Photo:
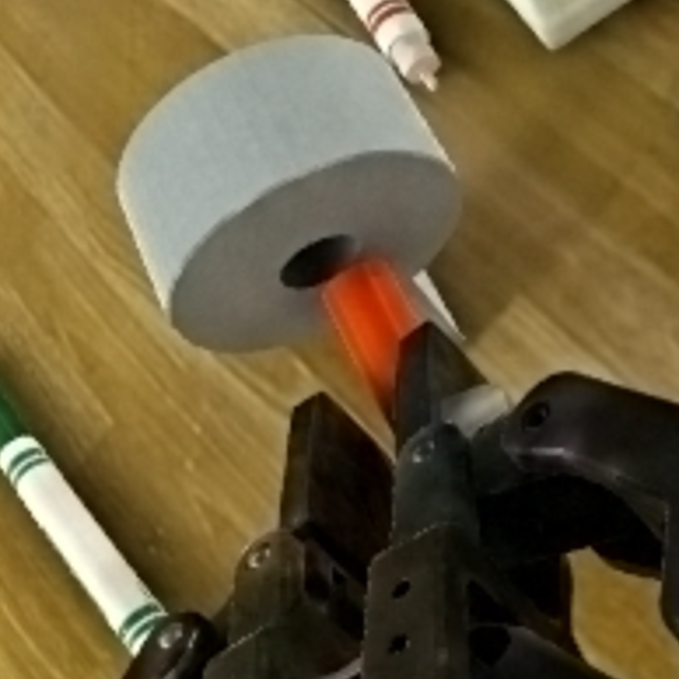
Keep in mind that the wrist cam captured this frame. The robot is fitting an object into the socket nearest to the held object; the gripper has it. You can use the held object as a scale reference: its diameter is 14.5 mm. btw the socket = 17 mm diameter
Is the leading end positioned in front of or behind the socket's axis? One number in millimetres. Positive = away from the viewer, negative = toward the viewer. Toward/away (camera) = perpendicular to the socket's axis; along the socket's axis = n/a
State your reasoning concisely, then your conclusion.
Leading end at (354, 280), socket at (320, 262)
Gap along the axis ≈ 3.6 mm
Pushed straight in, it lands at (347, 266)
Its miss has a component of 15.4 px away from the viewer
Scale that way ≈ 2.33 px/mm
Offset = 15.4 / 2.33 = 6.6 mm
So: 6.6
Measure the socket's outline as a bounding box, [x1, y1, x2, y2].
[280, 234, 359, 288]
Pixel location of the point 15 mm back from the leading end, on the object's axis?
(387, 343)
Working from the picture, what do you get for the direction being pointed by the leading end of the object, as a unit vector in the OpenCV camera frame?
[-0.45, -0.83, 0.34]
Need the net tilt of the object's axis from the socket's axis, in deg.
4°
